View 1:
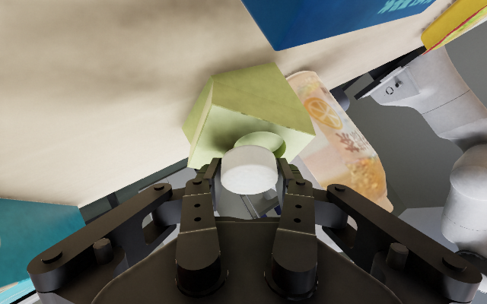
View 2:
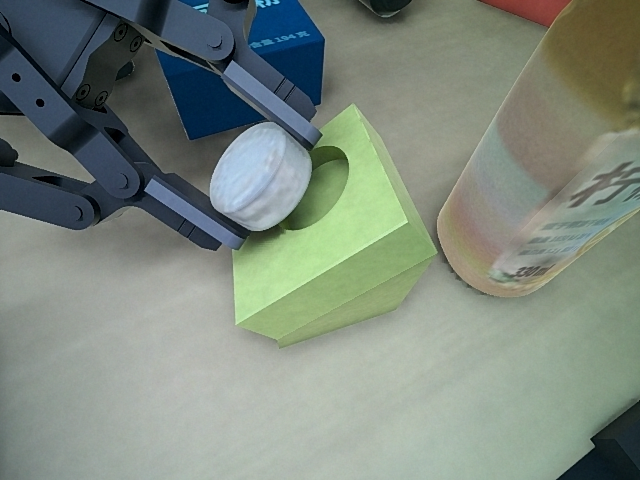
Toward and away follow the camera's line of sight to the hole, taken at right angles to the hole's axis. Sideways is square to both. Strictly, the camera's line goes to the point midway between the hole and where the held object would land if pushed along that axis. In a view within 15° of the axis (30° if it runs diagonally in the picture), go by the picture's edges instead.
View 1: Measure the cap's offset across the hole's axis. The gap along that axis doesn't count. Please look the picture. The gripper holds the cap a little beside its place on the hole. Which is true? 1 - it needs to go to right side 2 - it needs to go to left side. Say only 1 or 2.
1
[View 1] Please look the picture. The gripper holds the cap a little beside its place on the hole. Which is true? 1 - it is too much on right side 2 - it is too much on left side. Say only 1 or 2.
2
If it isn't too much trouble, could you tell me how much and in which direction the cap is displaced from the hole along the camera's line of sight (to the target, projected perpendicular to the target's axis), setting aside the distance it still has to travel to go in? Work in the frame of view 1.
2 mm toward the camera
